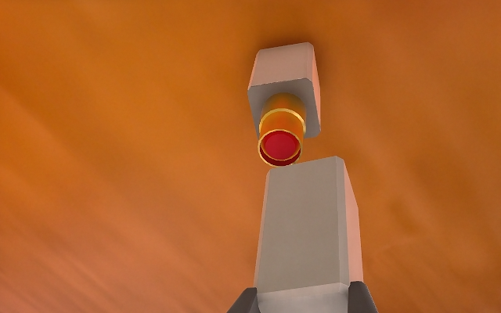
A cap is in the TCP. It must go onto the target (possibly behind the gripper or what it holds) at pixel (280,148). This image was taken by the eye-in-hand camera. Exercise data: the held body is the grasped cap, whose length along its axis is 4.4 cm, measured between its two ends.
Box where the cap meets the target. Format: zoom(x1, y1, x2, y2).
zoom(190, 40, 450, 300)
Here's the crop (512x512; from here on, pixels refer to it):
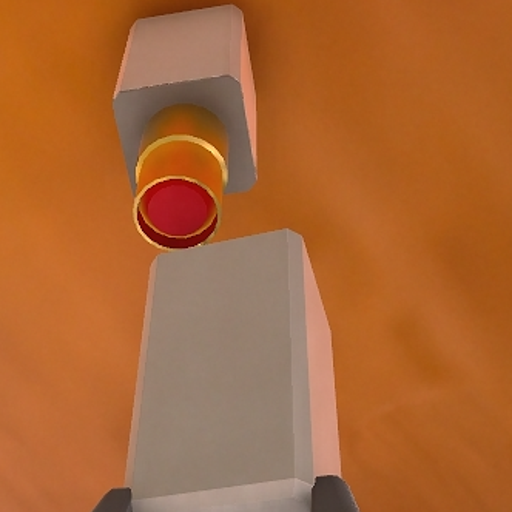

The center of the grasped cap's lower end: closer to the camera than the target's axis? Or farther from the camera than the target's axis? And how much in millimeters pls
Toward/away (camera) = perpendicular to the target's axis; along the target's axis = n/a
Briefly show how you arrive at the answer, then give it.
Leading end at (241, 299), target at (177, 214)
Gap along the axis ≈ 12.7 mm
Pushed straight on, it lands at (242, 251)
Its miss has a component of 32.6 px farther from the camera
Scale that way ≈ 5.7 px/mm
Offset = 32.6 / 5.7 = 5.7 mm
So: farther, 5.7 mm

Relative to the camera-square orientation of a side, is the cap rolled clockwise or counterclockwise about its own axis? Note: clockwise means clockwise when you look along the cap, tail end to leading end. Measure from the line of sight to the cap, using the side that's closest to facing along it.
counterclockwise

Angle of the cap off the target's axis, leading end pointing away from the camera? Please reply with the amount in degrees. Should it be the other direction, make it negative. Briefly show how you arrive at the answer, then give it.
Leading end at (241, 299)
30 mm back along its center line: (238, 464)
If it were straight, that would be at (239, 444)
The difference has a component of 21.1 px farther from the camera
At about 6.32 px/mm, that's 21.1 / 6.32 = 3.3 mm
Its tail end leans asin(3.3 / 30) = 6° that way, so its leading end points closer to the camera
So: -6

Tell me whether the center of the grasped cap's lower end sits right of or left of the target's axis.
right
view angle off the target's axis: 31°
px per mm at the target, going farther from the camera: 5.8
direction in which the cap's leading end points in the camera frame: [0.10, -0.61, 0.79]
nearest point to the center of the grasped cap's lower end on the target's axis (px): (171, 260)
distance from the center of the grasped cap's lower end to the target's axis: 11.6 mm
